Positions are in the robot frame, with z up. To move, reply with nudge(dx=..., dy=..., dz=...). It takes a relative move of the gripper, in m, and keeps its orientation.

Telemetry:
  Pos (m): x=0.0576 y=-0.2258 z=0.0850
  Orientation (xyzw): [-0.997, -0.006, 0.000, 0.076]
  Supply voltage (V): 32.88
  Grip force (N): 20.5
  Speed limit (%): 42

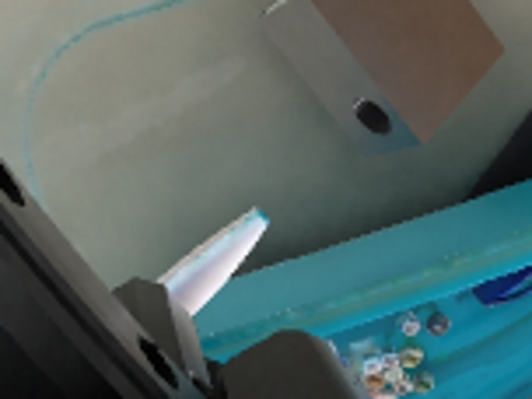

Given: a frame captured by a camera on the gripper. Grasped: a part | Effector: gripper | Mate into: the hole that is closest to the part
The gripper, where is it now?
x=0.0576 y=-0.2258 z=0.0850
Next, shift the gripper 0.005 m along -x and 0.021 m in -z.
nudge(dx=-0.0050, dy=0.0000, dz=-0.0210)
